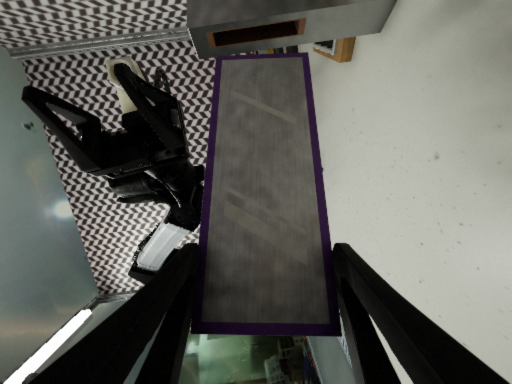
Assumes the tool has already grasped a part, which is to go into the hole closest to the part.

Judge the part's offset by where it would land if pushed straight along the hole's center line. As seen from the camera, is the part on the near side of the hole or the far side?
near

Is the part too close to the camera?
Yes.

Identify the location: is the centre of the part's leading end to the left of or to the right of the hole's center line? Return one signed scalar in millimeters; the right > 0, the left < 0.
+0.6

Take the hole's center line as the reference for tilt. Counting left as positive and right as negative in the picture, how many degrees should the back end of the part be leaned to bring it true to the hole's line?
-7°

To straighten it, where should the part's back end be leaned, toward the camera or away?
It should be leaned away from the camera.

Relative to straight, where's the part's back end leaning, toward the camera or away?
It's leaning toward the camera.

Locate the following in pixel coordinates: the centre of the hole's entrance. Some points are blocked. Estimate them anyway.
(256, 33)

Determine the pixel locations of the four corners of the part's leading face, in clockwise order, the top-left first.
(216, 55), (308, 51), (305, 63), (218, 66)

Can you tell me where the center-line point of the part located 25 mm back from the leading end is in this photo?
(262, 84)

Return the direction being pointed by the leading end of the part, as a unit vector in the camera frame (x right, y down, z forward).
[0.00, -0.95, 0.32]

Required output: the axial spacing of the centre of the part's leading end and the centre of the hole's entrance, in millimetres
32.4

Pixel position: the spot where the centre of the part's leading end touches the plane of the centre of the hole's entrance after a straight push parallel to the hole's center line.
(256, 31)
